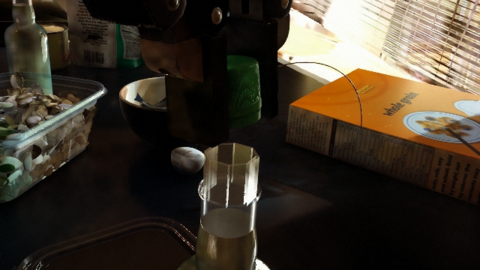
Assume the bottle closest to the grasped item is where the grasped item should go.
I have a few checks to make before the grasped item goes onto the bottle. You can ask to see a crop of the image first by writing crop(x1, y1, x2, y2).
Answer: crop(170, 70, 300, 200)
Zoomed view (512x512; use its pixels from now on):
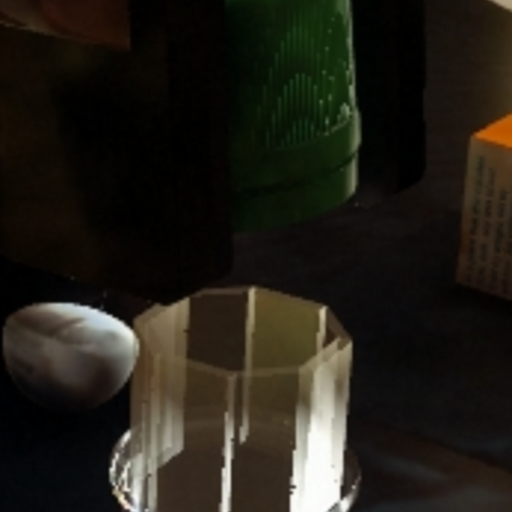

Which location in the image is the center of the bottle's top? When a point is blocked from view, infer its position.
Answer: (242, 329)

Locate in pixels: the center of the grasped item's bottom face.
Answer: (223, 190)

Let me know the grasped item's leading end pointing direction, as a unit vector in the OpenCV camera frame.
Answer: [0.07, 0.93, 0.35]

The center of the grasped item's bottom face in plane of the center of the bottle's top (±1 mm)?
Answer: No

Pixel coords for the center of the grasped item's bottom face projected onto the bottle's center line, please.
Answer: (249, 202)

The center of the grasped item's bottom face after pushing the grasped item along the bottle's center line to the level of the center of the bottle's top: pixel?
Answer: (217, 317)

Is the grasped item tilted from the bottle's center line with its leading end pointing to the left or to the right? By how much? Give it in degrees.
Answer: Right, 7°

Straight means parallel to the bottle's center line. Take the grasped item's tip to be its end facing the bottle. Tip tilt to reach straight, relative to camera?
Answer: 3° away from the camera.

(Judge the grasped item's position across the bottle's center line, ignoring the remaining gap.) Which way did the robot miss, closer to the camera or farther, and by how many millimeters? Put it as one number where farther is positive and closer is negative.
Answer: +2 mm
